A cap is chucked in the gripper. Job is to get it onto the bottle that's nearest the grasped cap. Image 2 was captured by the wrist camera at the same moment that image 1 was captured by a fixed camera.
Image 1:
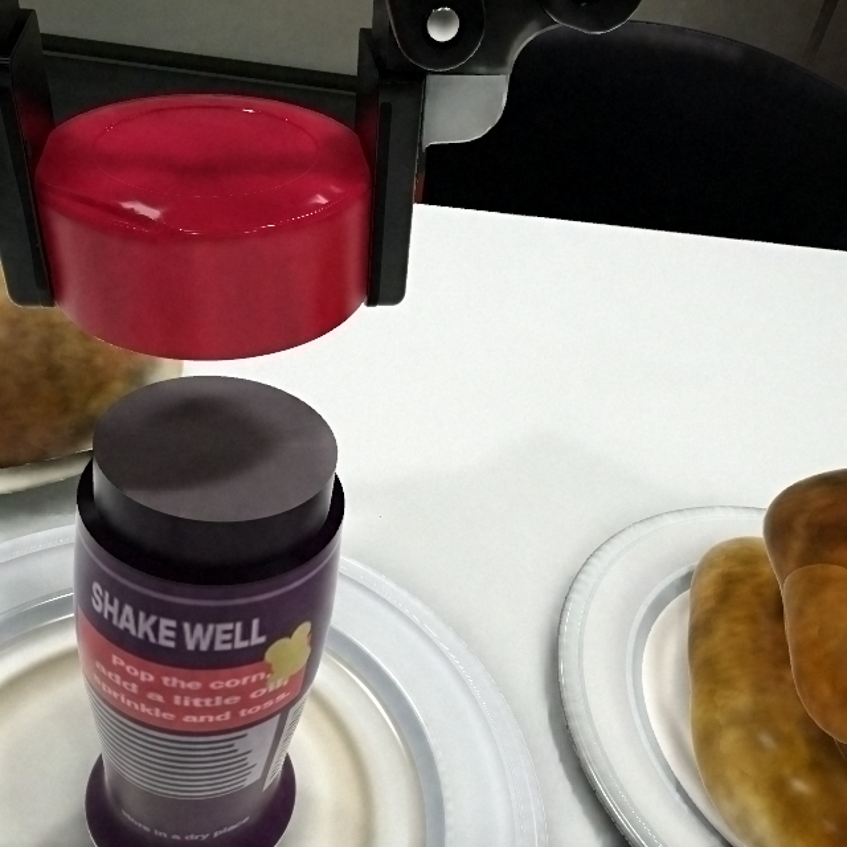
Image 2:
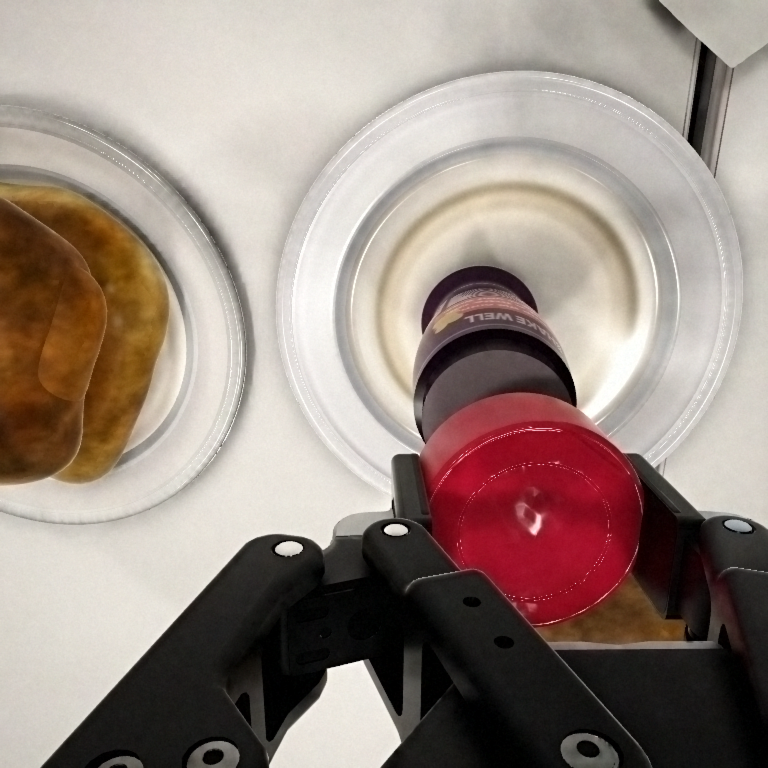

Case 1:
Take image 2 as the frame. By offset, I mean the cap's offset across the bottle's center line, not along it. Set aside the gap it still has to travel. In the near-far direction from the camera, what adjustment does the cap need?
Move it nearer the camera.
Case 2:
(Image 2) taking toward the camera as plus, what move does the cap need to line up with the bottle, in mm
+5 mm
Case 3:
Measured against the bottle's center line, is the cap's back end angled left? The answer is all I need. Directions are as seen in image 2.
No
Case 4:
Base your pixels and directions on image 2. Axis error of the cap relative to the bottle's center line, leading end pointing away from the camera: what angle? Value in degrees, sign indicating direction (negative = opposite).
1.4
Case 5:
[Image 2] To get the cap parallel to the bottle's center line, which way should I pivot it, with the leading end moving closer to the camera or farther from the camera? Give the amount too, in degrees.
Closer, 1.4°
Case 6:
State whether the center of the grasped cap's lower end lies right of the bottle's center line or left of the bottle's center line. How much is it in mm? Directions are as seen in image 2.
Right, 1 mm
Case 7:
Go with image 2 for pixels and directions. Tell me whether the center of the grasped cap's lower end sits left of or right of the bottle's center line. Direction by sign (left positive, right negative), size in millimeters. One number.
-1
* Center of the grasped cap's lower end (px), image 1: (216, 273)
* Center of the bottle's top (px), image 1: (219, 441)
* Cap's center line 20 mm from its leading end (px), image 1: (208, 154)
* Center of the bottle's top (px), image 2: (496, 422)
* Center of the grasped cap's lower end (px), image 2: (513, 489)
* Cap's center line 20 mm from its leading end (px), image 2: (533, 531)
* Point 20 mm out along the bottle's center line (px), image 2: (502, 453)
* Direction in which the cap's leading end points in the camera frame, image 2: [-0.03, -0.30, 0.95]
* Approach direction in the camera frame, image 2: [0.08, -0.34, 0.94]
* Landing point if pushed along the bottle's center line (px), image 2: (503, 437)
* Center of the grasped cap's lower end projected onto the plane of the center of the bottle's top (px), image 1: (207, 424)
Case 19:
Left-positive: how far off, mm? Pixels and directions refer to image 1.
2 mm
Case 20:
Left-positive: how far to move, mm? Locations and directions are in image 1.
-2 mm
